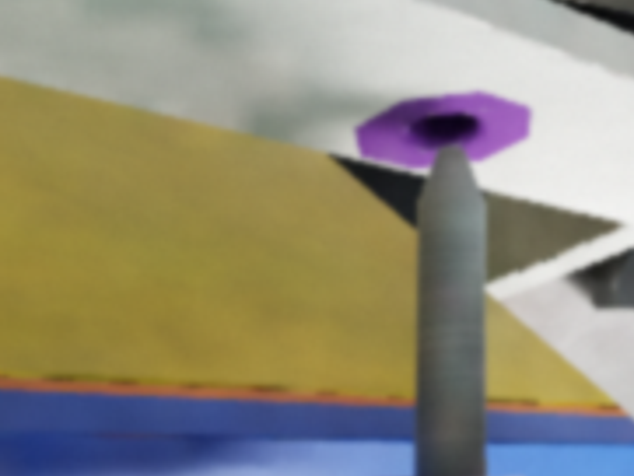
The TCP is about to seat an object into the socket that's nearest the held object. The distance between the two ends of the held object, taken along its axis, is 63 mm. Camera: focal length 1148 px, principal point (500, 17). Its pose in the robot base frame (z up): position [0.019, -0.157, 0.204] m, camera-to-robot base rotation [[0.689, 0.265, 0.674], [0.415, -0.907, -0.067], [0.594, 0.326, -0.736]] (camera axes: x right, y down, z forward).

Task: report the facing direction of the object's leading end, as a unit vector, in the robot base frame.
[-0.02, 0.82, -0.57]
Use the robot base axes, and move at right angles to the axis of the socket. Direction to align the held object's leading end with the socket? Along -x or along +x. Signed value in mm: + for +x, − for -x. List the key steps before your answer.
Move right ≈ -0.5 mm, along [0.69, 0.52, 0.51]
Move farther from the camera ≈ 5.6 mm, along [0.72, -0.49, -0.48]
x: -0.5 × 0.69 + 5.6 × 0.72 = 3.7 mm
Answer: 3.7
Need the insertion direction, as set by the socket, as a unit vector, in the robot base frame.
[0.00, 0.70, -0.72]
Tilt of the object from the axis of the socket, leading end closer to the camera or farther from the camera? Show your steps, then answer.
If it were straight, the object would be seen about 67° from end-on
It's seen about 76° from end-on
Its rear end leans 76 - 67 = 9° farther from the camera, so its leading end points closer to the camera
Answer: closer
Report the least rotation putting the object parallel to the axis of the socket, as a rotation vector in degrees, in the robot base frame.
[-11, -1, -1]
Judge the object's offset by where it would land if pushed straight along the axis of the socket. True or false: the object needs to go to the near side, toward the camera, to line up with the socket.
False
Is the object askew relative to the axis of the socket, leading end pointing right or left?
right
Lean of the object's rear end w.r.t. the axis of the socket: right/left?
left
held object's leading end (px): (451, 148)
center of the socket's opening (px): (444, 132)
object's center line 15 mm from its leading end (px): (450, 316)
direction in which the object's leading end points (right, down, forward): [-0.01, -0.93, 0.36]
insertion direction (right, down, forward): [-0.14, -0.87, 0.48]
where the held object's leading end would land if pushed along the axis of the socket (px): (446, 107)
